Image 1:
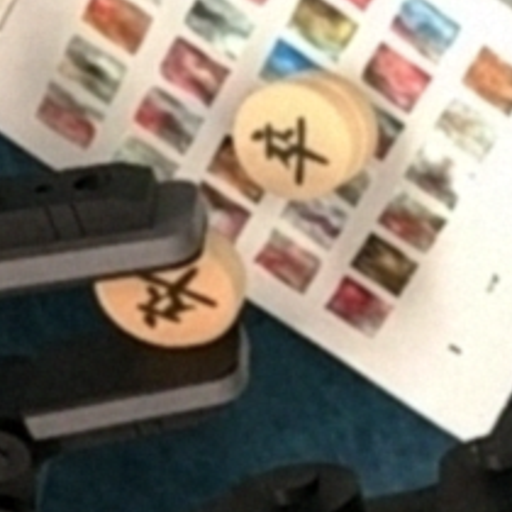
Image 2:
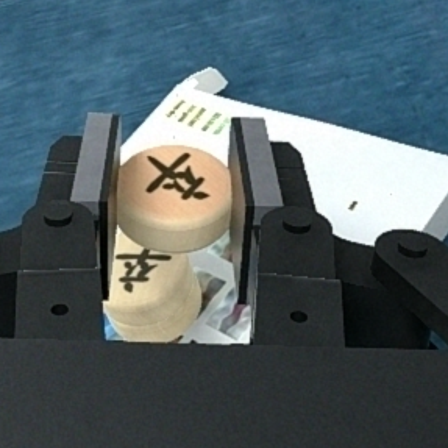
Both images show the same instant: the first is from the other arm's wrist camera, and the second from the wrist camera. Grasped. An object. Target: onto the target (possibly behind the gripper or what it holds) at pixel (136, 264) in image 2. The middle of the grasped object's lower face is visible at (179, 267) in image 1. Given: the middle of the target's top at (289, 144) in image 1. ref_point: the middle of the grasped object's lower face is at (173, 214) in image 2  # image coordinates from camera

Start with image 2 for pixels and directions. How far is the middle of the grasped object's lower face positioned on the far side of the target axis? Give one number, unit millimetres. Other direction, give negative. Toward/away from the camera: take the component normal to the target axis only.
-17
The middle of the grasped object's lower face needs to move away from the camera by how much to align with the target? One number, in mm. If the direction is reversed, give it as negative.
17
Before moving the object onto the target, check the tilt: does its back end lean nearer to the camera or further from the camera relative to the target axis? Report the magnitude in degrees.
2 degrees further
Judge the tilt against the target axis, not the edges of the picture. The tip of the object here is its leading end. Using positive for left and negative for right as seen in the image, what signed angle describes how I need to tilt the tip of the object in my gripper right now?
-16°
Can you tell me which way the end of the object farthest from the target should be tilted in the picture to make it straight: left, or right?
Left
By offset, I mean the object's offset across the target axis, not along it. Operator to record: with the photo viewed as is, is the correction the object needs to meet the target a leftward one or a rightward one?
Leftward
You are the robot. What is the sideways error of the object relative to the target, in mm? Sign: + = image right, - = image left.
+12 mm
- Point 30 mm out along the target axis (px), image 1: (230, 178)
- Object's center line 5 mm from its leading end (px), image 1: (172, 281)
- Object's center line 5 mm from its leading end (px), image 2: (173, 197)
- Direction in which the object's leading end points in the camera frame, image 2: [-0.01, 0.75, 0.66]
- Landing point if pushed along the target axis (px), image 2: (204, 296)
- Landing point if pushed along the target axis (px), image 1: (247, 222)
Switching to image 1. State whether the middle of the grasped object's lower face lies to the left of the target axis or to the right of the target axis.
Left
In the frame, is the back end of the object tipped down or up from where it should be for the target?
down
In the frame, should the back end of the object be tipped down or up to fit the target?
up
